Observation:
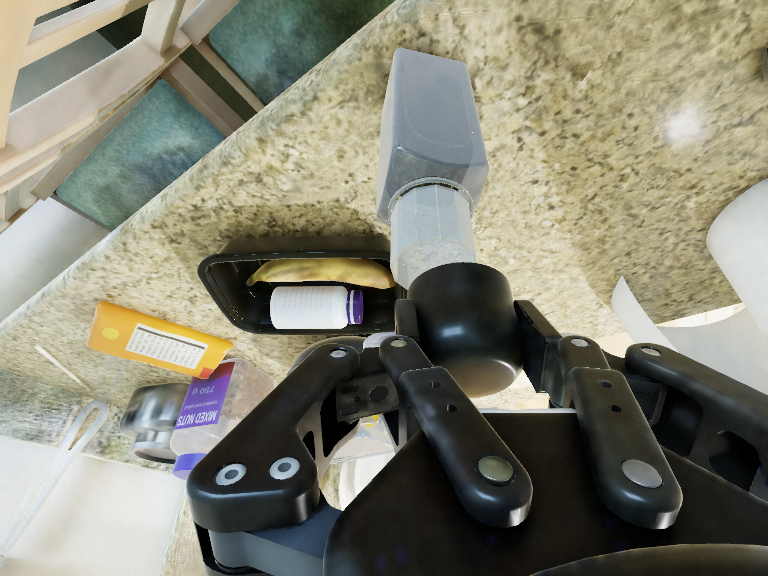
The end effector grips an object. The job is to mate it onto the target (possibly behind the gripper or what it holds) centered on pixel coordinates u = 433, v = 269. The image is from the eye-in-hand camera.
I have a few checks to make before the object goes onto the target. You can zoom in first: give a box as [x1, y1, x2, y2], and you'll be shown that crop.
[330, 170, 560, 400]
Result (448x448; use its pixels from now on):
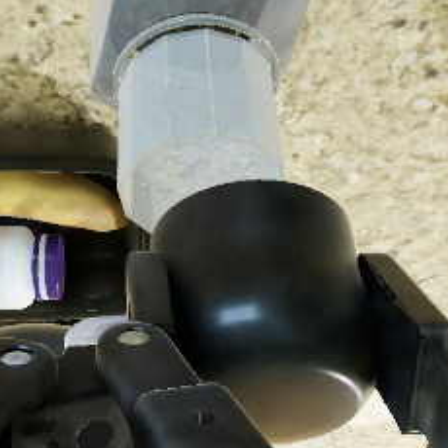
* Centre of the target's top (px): (202, 193)
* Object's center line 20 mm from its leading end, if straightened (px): (257, 319)
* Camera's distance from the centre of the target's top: 18.5 cm
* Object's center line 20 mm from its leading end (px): (256, 319)
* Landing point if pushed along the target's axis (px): (244, 202)
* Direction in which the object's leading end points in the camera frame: [0.04, -0.79, 0.61]

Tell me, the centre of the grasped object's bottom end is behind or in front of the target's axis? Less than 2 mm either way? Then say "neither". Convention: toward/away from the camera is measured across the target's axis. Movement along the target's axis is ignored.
Behind

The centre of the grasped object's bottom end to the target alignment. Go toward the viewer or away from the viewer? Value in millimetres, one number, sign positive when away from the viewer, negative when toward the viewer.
-5
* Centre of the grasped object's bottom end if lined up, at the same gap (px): (205, 235)
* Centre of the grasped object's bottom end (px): (249, 245)
